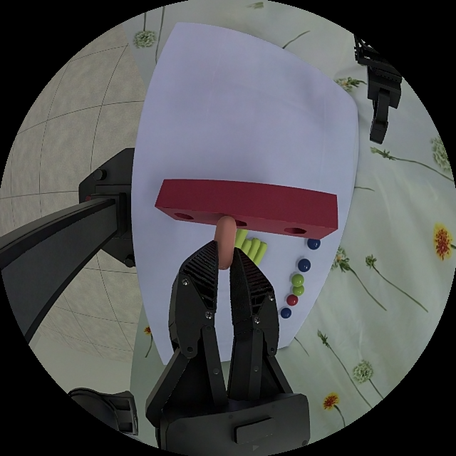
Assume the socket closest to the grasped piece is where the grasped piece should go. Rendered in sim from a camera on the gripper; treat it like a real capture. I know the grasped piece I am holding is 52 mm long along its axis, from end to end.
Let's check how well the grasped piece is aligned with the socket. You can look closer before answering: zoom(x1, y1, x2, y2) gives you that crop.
zoom(160, 190, 260, 290)
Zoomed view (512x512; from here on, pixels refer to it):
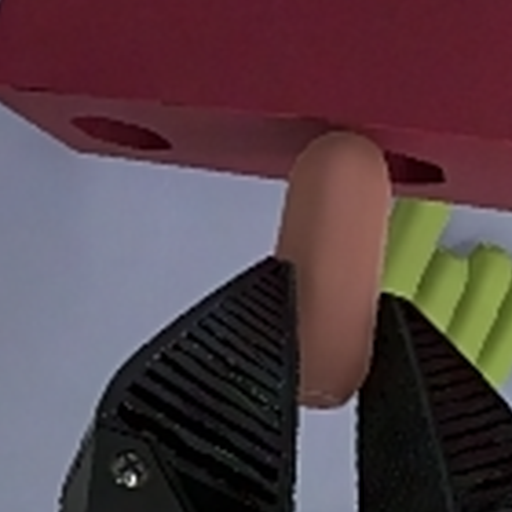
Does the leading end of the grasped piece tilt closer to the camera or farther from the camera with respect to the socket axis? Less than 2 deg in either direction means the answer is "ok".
farther
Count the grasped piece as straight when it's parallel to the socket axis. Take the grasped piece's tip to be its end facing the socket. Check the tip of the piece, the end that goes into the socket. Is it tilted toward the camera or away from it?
Away from it
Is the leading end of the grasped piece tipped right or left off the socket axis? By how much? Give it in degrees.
2.3 deg left
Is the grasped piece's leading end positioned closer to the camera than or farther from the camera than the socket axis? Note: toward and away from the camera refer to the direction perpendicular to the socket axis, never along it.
closer
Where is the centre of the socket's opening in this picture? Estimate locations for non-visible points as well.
(388, 168)
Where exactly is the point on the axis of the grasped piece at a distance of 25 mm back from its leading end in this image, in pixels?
(329, 260)
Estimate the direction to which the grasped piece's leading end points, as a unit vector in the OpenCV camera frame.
[0.13, -0.85, 0.50]
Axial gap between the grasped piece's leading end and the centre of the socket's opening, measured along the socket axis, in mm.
1.8 mm
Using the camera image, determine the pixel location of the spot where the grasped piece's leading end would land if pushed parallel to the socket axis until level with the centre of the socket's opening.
(348, 140)
